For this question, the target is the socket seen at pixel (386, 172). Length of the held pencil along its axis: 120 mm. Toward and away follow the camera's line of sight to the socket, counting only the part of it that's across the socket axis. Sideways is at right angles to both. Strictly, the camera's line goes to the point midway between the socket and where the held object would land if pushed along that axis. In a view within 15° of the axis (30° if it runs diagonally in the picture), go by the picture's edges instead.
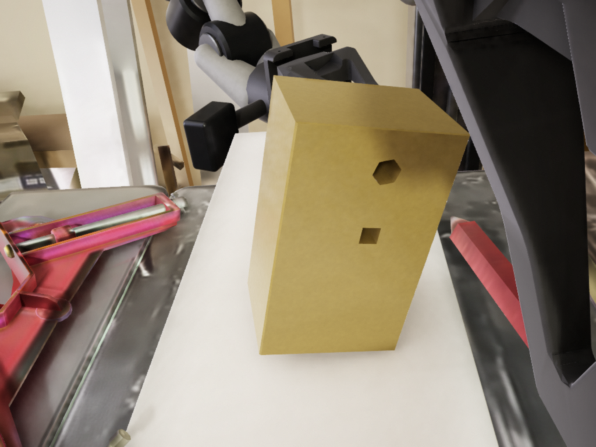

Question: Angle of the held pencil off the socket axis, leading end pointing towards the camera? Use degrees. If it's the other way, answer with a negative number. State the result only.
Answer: -8.7

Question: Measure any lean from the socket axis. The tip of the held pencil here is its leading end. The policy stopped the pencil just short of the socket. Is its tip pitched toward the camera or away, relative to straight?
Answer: Its tip is pitched away from the camera.

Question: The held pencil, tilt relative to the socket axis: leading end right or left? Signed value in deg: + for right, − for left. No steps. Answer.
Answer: 0.8

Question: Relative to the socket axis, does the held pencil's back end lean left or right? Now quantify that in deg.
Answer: left, 0.8°

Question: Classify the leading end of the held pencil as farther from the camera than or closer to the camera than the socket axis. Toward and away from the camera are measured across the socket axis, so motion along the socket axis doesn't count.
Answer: farther

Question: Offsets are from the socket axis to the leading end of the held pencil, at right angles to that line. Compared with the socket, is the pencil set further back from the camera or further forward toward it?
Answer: Further back

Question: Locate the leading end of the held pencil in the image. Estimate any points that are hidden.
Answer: x=452, y=217

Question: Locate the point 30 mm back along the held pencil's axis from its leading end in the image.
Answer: x=499, y=278

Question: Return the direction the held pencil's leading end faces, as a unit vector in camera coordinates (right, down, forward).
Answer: [-0.08, -0.46, 0.89]

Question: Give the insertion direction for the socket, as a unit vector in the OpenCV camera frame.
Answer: [-0.19, -0.55, 0.82]

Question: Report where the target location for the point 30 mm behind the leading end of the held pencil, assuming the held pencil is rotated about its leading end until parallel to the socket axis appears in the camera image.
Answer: x=510, y=289

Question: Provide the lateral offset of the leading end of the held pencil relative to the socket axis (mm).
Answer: 11 mm
